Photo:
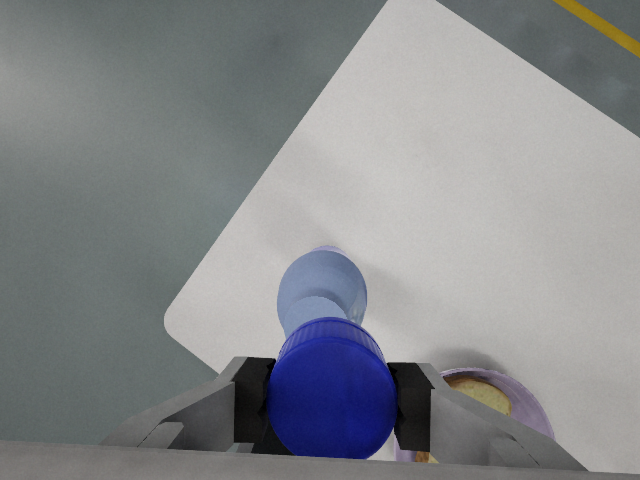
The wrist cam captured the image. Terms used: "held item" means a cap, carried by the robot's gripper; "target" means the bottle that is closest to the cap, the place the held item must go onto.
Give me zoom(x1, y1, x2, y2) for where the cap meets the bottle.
zoom(250, 260, 470, 480)
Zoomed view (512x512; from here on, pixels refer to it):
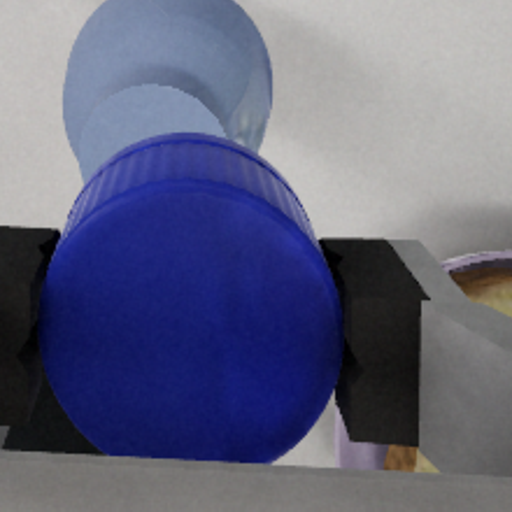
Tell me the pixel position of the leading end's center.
(187, 256)
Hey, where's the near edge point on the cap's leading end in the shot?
(198, 131)
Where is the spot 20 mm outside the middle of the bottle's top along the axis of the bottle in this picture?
(146, 204)
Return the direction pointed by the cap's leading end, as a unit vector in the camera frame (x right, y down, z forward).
[0.05, 0.01, 1.00]
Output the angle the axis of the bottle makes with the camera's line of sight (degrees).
22 deg
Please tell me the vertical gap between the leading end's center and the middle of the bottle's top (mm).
32.6 mm
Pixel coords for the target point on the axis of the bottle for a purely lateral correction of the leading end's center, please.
(140, 241)
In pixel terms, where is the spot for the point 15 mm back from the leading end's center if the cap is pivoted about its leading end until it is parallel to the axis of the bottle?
(186, 321)
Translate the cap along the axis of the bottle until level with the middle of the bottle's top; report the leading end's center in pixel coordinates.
(188, 171)
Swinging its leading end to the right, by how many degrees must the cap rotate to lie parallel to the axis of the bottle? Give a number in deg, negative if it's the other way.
0
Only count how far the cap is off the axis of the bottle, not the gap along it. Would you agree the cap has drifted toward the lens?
No
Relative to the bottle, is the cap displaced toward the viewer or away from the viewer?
Away from the viewer
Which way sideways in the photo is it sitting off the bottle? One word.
right
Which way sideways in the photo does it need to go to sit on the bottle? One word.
left
